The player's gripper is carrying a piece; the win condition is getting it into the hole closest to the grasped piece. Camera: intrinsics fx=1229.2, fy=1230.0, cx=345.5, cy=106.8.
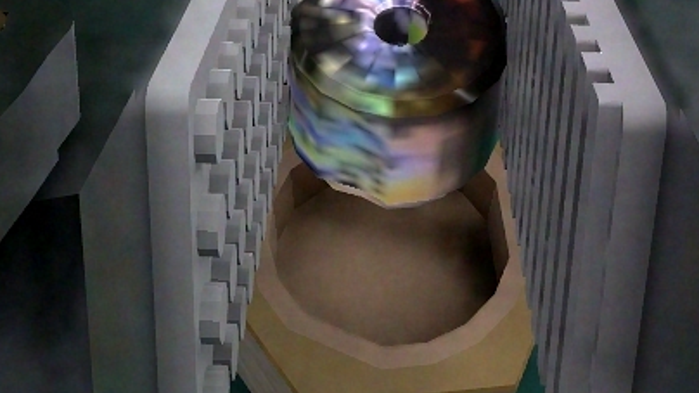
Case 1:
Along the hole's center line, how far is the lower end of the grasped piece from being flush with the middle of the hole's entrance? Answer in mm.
16 mm

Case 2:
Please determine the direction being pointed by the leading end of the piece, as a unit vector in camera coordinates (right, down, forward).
[-0.02, 0.65, 0.76]

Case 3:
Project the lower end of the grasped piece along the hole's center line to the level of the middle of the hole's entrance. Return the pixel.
(385, 223)

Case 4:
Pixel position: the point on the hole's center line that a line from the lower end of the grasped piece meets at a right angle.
(394, 158)

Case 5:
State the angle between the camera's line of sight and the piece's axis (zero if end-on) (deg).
38.9

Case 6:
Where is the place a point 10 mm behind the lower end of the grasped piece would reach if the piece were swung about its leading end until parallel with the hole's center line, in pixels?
(393, 98)

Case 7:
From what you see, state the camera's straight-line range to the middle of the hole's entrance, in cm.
12.9 cm

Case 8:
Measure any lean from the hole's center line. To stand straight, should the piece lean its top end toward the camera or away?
toward

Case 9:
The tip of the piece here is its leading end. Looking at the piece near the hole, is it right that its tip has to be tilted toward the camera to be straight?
No

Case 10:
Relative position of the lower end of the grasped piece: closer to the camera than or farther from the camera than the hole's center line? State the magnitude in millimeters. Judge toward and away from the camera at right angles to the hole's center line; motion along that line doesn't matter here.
1 mm farther

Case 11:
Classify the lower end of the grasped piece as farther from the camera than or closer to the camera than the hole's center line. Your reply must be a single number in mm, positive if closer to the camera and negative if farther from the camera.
-1

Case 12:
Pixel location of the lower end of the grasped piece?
(390, 151)

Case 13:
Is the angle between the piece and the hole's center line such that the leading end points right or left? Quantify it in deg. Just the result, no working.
0.6° left

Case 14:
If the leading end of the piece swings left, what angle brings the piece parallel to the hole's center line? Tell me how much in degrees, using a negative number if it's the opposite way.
-0.6
